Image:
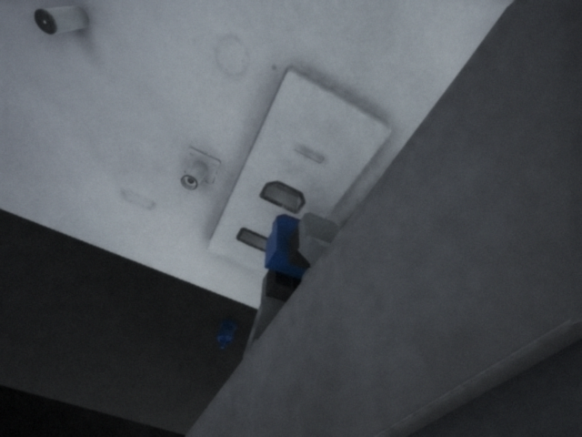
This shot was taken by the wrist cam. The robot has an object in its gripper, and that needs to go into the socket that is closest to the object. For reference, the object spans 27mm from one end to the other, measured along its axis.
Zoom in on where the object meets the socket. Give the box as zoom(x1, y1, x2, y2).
zoom(210, 150, 350, 290)
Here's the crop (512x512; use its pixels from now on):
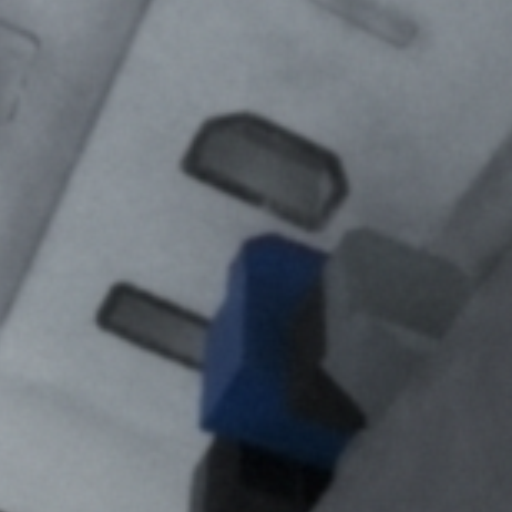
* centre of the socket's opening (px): (271, 169)
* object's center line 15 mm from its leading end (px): (303, 350)
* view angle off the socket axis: 35°
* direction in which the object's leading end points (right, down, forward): [-0.01, -0.65, 0.76]
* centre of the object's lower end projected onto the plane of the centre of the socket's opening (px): (314, 196)
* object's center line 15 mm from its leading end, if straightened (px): (288, 346)

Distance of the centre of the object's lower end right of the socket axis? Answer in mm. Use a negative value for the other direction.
7

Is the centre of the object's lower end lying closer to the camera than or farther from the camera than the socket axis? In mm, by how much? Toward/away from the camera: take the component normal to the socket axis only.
3 mm farther

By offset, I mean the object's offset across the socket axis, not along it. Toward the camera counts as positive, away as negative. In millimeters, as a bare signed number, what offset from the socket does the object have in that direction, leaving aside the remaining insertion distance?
-3

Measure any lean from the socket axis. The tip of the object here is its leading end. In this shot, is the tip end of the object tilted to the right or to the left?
It's tilted to the left.

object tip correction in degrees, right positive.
7
